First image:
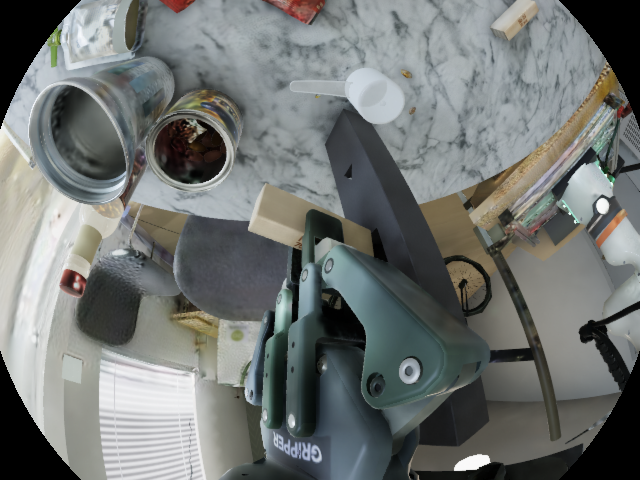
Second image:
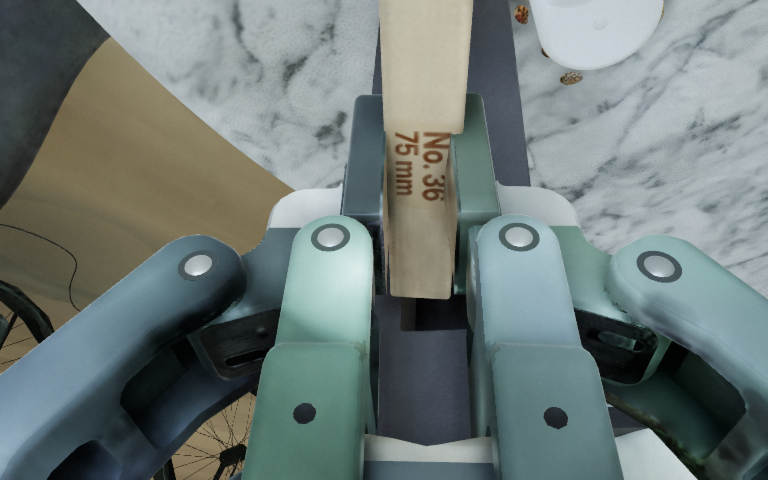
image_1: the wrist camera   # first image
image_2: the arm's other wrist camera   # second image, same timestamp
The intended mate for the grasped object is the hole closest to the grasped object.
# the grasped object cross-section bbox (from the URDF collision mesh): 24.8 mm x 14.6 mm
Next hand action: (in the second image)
Swing the grasped object's back end 11° left and 7° to the near side, pivoting on its leading end. Move the grasped object 2.2 mm right and 3.8 mm to the near side. Then guide it straight in.
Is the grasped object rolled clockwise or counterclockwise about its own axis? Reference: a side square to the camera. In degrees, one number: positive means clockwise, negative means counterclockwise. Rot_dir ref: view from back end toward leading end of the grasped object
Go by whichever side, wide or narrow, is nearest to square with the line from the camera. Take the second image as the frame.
2
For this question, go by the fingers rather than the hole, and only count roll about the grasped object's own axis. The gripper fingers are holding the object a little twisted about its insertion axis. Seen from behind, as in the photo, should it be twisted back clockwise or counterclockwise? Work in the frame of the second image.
Counterclockwise
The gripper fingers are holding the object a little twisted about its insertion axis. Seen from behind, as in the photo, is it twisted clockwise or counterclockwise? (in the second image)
Clockwise
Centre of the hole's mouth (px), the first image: (374, 253)
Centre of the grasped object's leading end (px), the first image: (365, 250)
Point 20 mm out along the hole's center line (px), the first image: (348, 250)
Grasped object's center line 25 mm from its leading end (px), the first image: (334, 237)
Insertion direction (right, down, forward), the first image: [0.91, 0.11, 0.39]
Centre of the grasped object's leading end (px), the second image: (422, 261)
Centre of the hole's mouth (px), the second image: (436, 280)
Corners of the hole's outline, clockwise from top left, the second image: (404, 238), (469, 234), (473, 328), (400, 331)
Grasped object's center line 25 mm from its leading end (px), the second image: (424, 187)
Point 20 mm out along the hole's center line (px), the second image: (425, 236)
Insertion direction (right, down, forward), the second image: [0.20, 0.57, 0.80]
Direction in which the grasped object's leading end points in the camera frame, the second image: [0.03, 0.70, 0.71]
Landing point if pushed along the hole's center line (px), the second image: (425, 270)
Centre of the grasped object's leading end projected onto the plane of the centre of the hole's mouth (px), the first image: (371, 251)
